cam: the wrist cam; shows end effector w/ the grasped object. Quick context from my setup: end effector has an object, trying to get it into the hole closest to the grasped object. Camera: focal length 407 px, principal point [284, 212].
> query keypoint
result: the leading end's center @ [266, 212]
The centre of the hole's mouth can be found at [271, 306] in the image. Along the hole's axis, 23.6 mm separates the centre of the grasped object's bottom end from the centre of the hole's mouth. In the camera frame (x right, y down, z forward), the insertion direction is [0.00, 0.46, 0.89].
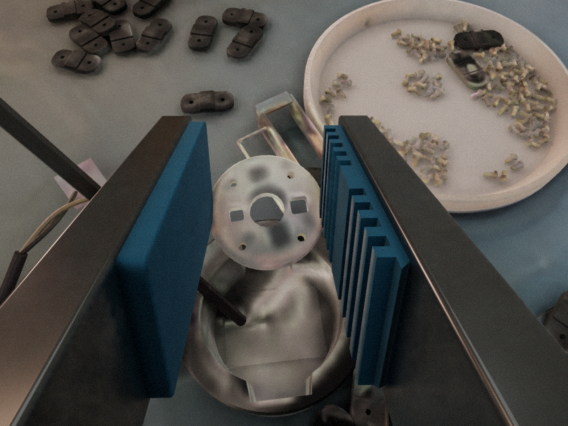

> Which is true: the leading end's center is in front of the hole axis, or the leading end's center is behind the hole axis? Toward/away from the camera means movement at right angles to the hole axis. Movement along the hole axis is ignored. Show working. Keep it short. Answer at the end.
Leading end at [266, 212], hole at [271, 306]
Gap along the axis ≈ 23.6 mm
Pushed straight in, it lands at [269, 252]
Its miss has a component of 53.7 px away from the viewer
Scale that way ≈ 3.59 px/mm
Offset = 53.7 / 3.59 = 15.0 mm
Answer: behind
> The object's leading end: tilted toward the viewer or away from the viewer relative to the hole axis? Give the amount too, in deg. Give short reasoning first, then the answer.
Leading end at [266, 212]
10 mm back along its center line: [266, 200]
If it were straight, that would be at [265, 190]
The difference has a component of 10.2 px toward the viewer
At about 4.3 px/mm, that's 10.2 / 4.3 = 2.4 mm
Its upper end leans asin(2.4 / 10) = 14° that way, so its leading end points away from the viewer
Answer: away, 14°
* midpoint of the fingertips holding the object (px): [266, 169]
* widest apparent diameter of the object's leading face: 115 px
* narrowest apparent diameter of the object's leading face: 111 px
